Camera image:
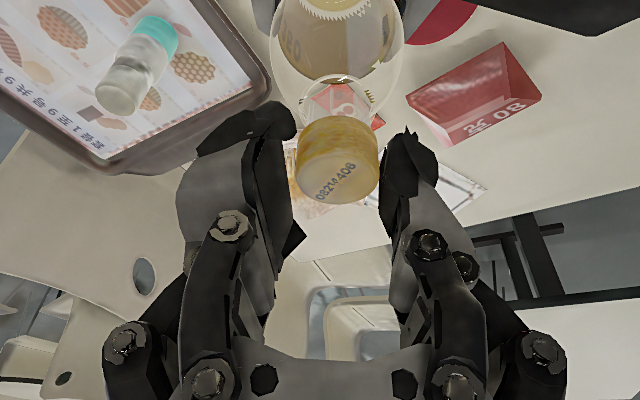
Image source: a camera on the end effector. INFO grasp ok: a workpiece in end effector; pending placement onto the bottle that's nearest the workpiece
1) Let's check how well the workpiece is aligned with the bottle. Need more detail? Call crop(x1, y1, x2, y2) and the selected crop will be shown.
crop(290, 90, 400, 200)
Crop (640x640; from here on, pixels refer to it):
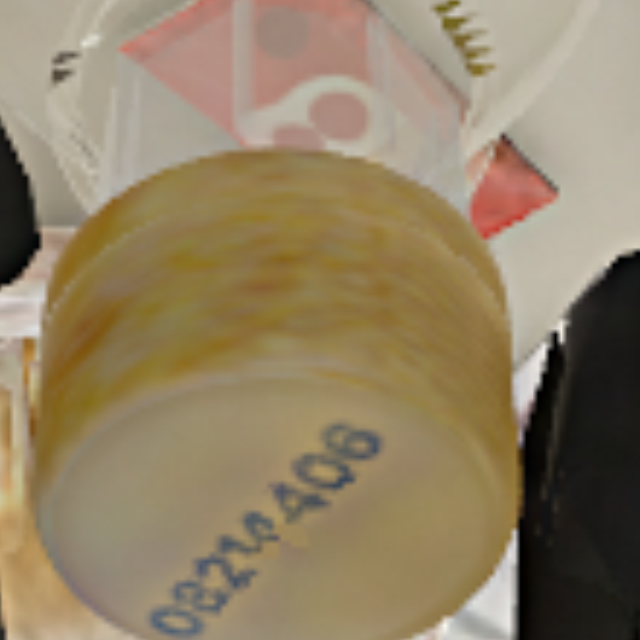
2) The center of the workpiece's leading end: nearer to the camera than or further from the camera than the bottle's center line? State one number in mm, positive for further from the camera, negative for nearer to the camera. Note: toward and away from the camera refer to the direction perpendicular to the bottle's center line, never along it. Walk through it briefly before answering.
Leading end at (274, 325), bottle at (278, 272)
Gap along the axis ≈ 1.2 mm
Pushed straight on, it lands at (274, 312)
Its miss has a component of 40.2 px further from the camera
Scale that way ≈ 12.07 px/mm
Offset = 40.2 / 12.07 = 3.3 mm
So: 3.3
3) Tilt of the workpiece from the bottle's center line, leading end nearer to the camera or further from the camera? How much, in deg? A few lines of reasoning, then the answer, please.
If it were straight, the workpiece would be seen about 43° from end-on
It's seen about 44° from end-on
Its tail end leans 44 - 43 = 1° further from the camera, so its leading end points nearer to the camera
So: nearer, 1°
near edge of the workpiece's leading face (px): (273, 141)
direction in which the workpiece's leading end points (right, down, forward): [0.03, -0.80, 0.60]
